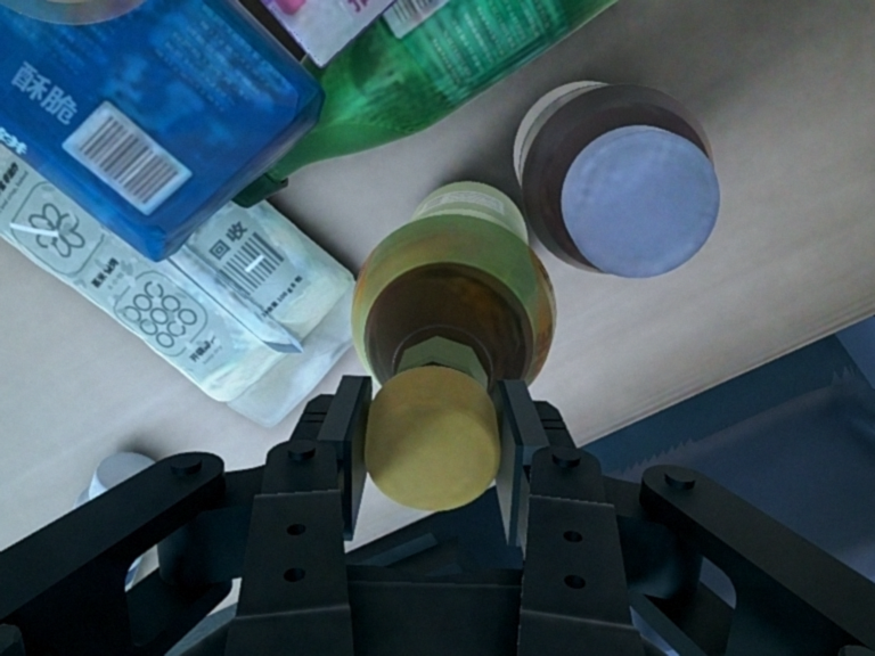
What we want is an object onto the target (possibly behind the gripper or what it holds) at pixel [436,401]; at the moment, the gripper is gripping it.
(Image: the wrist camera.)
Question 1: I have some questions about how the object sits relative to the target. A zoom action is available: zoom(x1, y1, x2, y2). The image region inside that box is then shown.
zoom(360, 340, 550, 530)
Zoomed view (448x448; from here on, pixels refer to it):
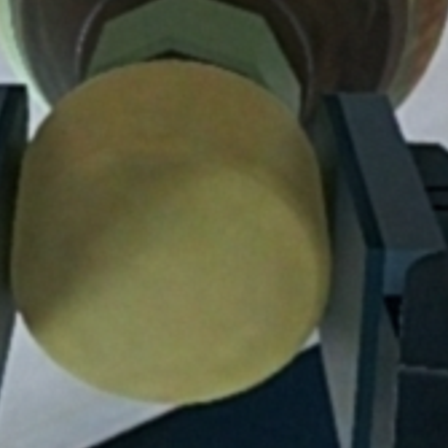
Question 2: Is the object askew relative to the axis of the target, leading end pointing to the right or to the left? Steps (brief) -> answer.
Leading end at (169, 187)
10 mm back along its center line: (169, 245)
If it were straight, that would be at (158, 239)
The difference has a component of 12.0 px to the right
At about 10.31 px/mm, that's 12.0 / 10.31 = 1.2 mm
Its back end leans asin(1.2 / 10) = 7° that way, so its leading end points to the left
Answer: left
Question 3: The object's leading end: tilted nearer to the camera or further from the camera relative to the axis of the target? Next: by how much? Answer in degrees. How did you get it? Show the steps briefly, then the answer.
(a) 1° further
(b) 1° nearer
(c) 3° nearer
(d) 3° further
Leading end at (169, 187)
10 mm back along its center line: (169, 245)
If it were straight, that would be at (158, 239)
The difference has a component of 4.1 px further from the camera
At about 8.89 px/mm, that's 4.1 / 8.89 = 0.5 mm
Its back end leans asin(0.5 / 10) = 3° that way, so its leading end points nearer to the camera
Answer: c
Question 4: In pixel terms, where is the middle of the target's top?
(179, 144)
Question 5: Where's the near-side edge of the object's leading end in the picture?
(198, 56)
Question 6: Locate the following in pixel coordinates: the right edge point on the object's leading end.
(316, 209)
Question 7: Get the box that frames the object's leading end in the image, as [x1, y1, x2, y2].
[19, 54, 319, 309]
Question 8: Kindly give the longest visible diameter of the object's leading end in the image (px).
300 px
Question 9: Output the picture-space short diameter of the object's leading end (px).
253 px
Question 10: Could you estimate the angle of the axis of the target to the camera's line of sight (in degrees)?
29°
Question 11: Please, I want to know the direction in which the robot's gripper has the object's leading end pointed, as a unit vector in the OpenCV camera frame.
[-0.01, -0.43, 0.90]
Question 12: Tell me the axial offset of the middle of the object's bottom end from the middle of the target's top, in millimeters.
10.0 mm
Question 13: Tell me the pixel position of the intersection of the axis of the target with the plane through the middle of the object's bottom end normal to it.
(169, 190)
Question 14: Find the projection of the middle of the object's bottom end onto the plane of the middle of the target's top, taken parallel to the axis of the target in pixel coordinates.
(179, 141)
